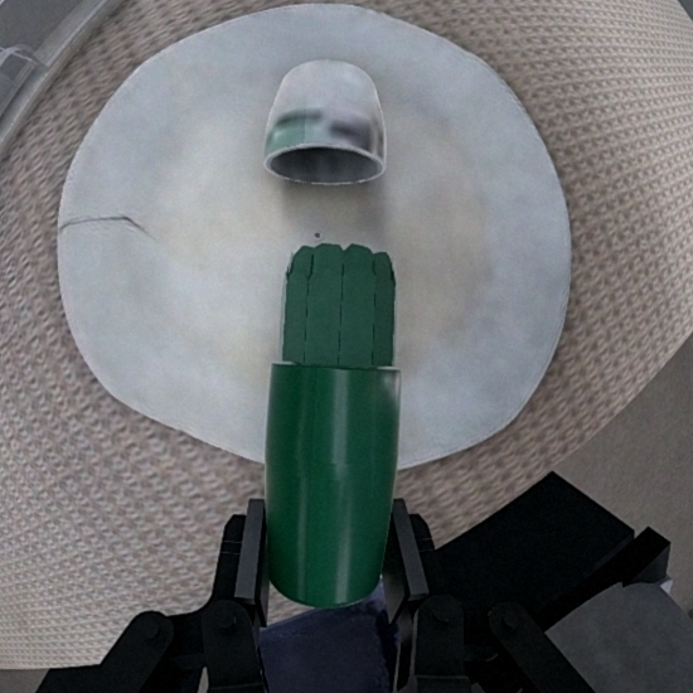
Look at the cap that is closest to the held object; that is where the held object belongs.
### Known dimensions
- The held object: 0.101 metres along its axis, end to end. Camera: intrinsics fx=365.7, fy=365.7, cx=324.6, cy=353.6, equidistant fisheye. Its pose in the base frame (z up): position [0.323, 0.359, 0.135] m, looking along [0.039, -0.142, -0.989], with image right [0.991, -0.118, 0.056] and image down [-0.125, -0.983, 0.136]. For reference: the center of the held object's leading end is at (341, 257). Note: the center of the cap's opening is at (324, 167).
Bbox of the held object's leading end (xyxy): [289, 241, 392, 269]
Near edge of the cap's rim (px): (323, 147)
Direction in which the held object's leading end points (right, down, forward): [0.05, -1.00, 0.00]
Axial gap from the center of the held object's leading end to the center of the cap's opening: 29.8 mm
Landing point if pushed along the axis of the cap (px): (345, 161)
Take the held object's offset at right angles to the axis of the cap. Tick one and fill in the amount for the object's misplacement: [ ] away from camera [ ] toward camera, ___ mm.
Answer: Toward camera, 6.9 mm
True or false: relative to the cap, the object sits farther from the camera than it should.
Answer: False
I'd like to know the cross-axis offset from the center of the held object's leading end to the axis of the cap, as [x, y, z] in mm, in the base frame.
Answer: [-5.8, 1.2, -7.3]
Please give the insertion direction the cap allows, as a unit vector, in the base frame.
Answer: [0.16, 0.99, 0.03]
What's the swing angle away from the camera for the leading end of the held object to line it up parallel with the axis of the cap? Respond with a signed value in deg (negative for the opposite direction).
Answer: -10
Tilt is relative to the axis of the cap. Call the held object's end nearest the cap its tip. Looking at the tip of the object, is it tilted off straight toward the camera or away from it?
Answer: Away
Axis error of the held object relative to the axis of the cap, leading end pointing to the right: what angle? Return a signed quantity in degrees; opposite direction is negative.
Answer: 1
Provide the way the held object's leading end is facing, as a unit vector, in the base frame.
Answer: [0.18, 0.97, -0.14]
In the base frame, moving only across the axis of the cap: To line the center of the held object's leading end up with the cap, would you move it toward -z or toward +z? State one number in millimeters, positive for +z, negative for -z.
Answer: -7.3
